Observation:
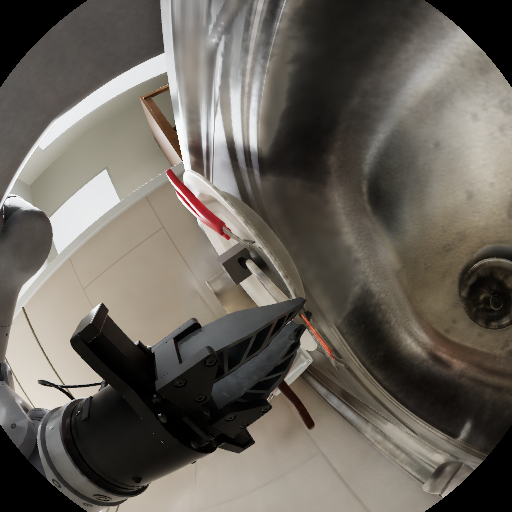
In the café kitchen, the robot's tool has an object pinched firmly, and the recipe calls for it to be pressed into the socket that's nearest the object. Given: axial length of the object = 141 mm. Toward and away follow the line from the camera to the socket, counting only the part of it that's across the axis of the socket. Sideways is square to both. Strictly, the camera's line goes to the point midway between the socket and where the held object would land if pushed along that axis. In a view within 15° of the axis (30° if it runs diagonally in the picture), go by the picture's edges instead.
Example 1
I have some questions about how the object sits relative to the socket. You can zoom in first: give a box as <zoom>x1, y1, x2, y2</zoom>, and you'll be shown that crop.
<zoom>210, 210, 310, 310</zoom>
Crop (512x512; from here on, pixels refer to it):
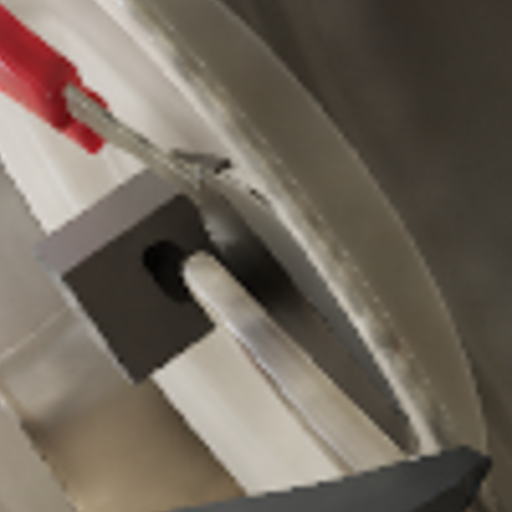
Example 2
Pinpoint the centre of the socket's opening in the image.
(173, 272)
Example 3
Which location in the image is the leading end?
(206, 280)
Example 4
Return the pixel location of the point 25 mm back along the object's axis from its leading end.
(245, 326)
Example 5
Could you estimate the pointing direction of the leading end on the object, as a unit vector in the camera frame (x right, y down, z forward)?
[-0.29, -0.28, 0.91]
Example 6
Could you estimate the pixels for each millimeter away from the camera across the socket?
4.5
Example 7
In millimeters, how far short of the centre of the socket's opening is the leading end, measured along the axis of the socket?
Hard to tell from this far: about 9 to 33 mm. A closer look would help.
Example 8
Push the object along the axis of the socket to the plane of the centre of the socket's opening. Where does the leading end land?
(178, 263)
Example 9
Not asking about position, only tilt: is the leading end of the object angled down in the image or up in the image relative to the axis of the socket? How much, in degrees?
8° up
